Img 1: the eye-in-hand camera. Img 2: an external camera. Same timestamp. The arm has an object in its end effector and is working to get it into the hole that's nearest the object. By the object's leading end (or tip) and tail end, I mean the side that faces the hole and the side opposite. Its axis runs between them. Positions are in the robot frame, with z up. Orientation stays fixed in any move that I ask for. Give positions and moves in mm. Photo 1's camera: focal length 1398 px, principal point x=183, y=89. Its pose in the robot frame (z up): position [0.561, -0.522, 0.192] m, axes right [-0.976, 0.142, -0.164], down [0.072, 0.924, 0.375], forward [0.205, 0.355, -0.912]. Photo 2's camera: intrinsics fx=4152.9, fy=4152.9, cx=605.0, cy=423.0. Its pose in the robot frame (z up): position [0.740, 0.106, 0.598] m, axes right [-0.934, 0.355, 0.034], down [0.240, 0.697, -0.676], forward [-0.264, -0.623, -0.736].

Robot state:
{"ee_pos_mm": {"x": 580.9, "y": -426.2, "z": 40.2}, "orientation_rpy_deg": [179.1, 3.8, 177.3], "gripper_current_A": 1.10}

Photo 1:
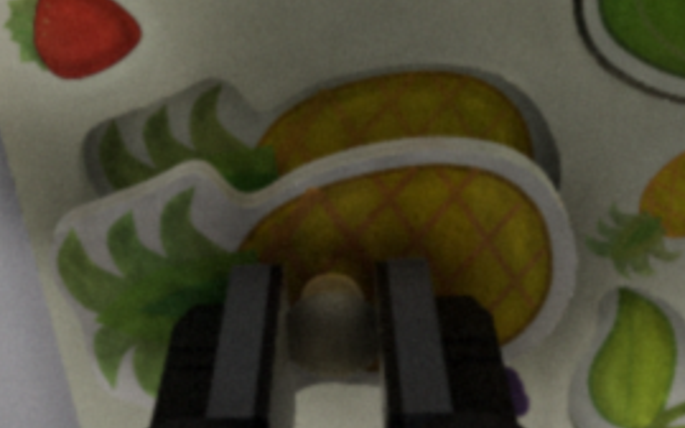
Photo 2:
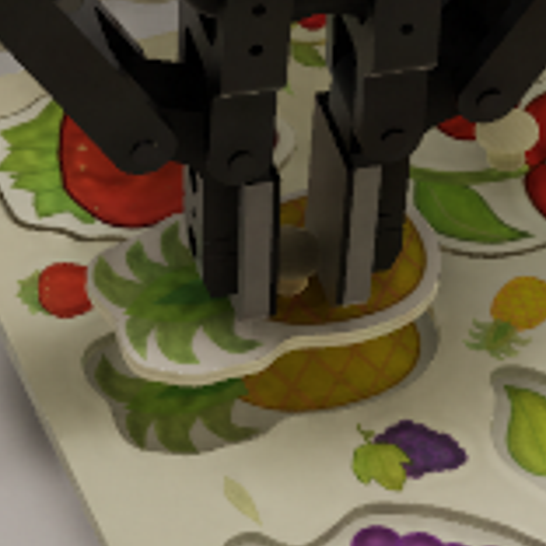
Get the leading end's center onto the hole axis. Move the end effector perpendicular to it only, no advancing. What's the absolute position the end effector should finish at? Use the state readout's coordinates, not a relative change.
{"x": 581.8, "y": -426.2, "z": 40.2}
